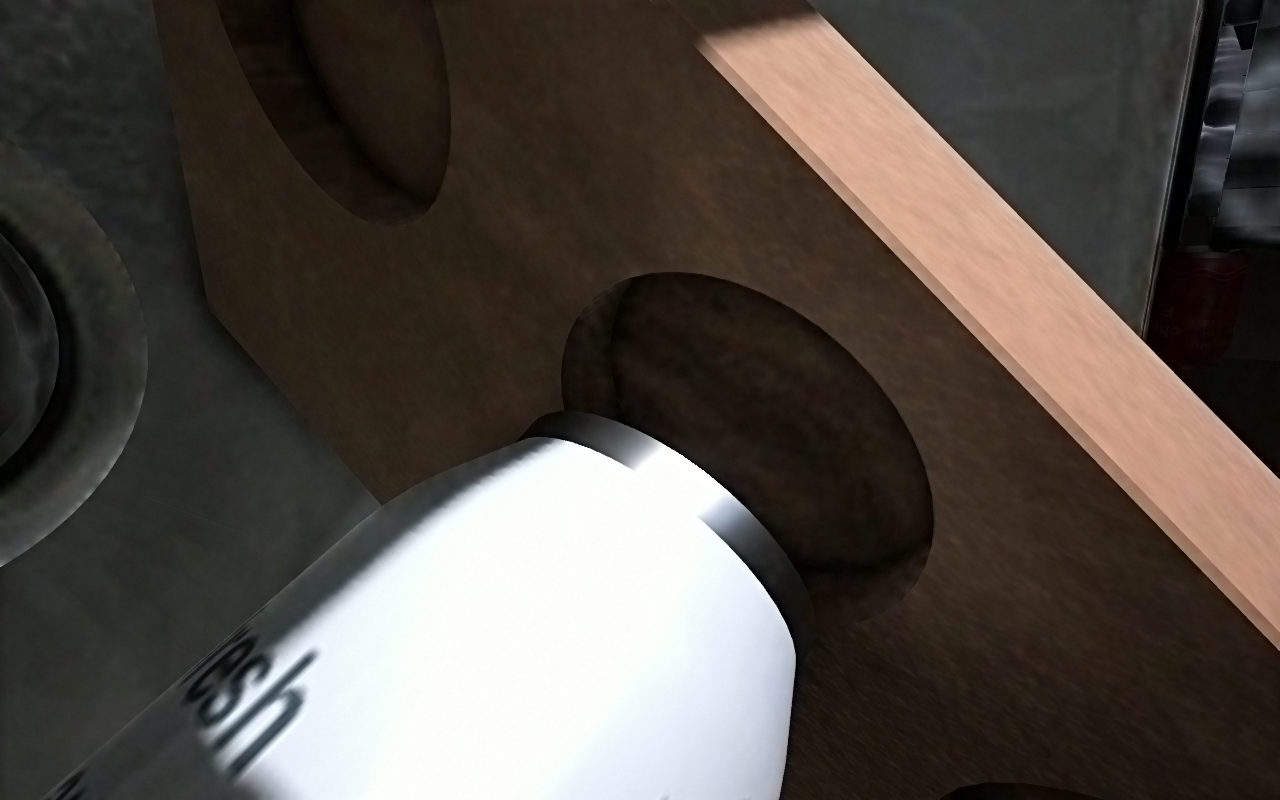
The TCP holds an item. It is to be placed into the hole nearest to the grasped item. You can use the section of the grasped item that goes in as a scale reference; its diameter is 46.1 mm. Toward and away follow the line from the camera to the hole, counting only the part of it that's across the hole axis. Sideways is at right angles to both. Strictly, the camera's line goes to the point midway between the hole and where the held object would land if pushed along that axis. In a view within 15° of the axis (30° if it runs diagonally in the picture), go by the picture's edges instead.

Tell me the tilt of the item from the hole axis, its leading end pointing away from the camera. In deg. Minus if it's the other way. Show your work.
If it were straight, the item would be seen about 59° from end-on
It's seen about 67° from end-on
Its back end leans 67 - 59 = 8° farther from the camera, so its leading end points closer to the camera
Final answer: -8
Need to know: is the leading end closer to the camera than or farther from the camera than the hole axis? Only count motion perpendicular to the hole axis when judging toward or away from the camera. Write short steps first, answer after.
Leading end at [653, 545], hole at [714, 467]
Gap along the axis ≈ 6.6 mm
Pushed straight in, it lands at [683, 512]
Its miss has a component of 54.4 px farther from the camera
Scale that way ≈ 4.91 px/mm
Offset = 54.4 / 4.91 = 11.1 mm
Final answer: Farther
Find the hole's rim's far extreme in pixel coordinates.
[645, 545]
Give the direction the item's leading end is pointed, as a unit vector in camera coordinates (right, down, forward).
[0.58, -0.61, 0.54]
